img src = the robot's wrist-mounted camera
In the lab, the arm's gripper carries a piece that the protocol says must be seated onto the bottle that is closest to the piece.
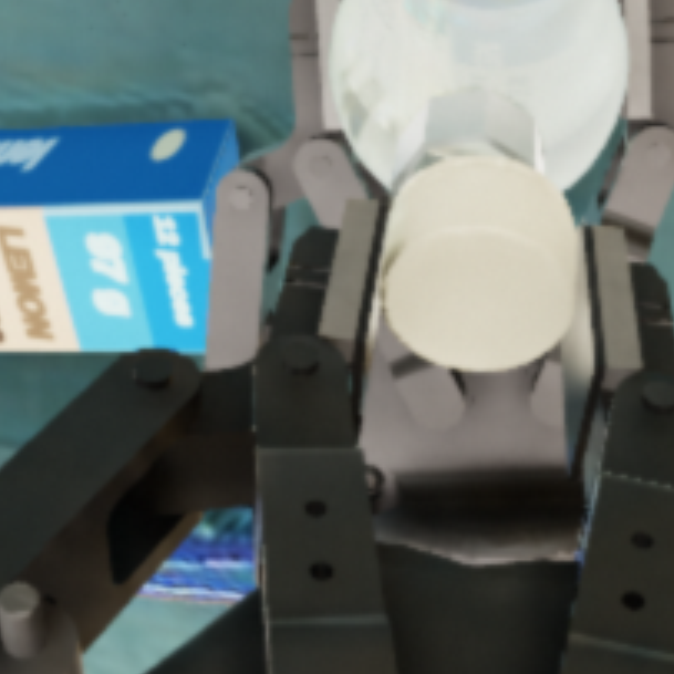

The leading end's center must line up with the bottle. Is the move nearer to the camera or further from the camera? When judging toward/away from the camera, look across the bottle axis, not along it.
nearer
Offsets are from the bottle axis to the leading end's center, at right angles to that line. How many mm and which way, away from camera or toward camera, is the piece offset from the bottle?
3.5 mm away from the camera.
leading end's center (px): [481, 227]
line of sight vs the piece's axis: 39°
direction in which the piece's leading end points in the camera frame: [0.04, -0.65, 0.76]
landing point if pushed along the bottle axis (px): [481, 219]
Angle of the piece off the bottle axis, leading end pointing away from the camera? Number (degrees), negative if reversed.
-5
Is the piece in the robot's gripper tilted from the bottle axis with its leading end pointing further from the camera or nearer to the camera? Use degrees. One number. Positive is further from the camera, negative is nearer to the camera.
-5
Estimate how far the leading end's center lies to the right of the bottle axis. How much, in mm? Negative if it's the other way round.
+2.5
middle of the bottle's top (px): [467, 200]
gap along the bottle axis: 2.6 mm
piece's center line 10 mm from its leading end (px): [478, 267]
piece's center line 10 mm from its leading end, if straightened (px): [479, 263]
